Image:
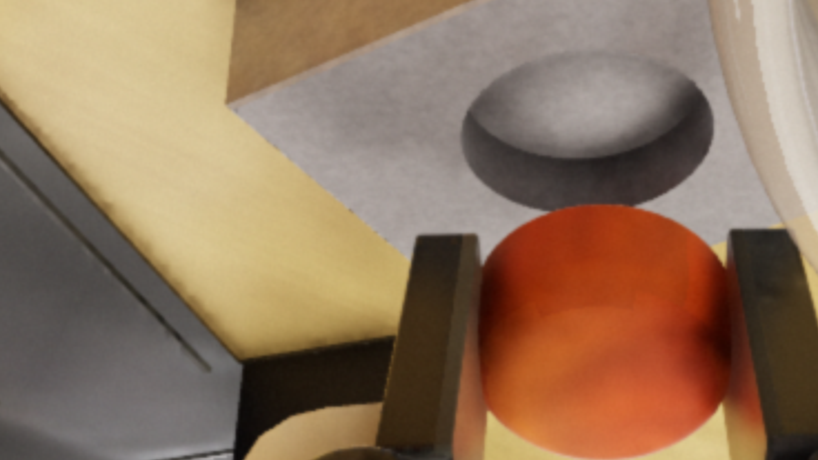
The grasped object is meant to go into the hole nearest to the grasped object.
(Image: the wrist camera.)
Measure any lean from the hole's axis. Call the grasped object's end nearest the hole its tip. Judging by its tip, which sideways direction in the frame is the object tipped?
Right
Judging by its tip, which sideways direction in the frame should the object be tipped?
Left
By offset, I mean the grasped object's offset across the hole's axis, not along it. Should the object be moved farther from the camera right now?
No
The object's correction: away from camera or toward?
Toward the camera.
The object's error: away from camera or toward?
Away from the camera.
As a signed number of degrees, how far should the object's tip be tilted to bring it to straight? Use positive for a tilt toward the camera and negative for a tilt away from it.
+14.1°
